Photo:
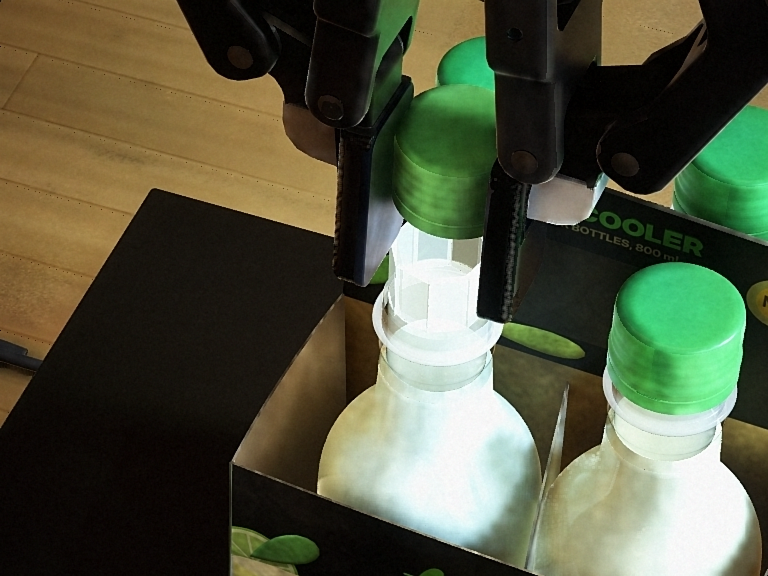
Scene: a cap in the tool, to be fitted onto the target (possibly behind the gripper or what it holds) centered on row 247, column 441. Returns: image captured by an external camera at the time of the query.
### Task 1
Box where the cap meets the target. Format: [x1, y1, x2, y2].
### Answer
[310, 90, 570, 350]
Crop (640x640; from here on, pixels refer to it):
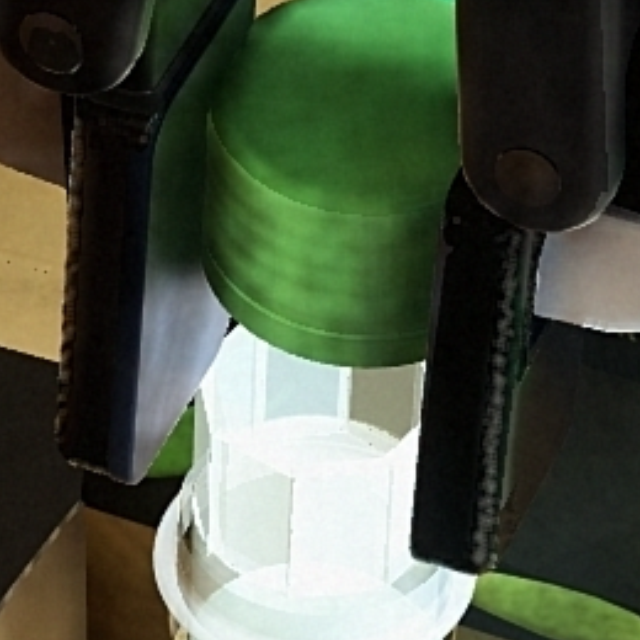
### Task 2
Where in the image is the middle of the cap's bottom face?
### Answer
(364, 247)
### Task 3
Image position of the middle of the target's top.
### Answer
(323, 388)
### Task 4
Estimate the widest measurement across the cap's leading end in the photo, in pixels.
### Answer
329 px
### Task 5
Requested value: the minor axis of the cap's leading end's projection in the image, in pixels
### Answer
239 px
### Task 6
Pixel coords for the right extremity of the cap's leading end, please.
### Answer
(530, 255)
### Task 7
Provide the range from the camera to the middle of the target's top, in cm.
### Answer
53.8 cm
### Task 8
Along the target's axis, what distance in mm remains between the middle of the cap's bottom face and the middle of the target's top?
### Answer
14.7 mm
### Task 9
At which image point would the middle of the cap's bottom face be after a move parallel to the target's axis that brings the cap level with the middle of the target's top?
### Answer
(357, 381)
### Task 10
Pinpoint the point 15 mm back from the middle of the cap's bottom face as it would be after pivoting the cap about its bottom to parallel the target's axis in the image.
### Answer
(372, 105)
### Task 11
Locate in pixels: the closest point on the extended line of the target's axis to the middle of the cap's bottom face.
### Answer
(330, 254)
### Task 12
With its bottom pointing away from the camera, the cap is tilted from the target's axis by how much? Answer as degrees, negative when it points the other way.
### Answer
3
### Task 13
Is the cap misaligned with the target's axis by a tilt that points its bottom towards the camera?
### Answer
No
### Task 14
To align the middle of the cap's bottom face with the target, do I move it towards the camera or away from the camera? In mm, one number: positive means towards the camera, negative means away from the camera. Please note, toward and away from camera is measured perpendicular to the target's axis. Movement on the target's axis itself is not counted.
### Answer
1.0
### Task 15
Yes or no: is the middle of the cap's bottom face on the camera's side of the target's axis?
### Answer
No
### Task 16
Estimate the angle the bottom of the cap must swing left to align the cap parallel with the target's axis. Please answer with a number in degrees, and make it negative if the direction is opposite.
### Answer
1
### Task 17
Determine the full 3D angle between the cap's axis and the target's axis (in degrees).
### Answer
3°
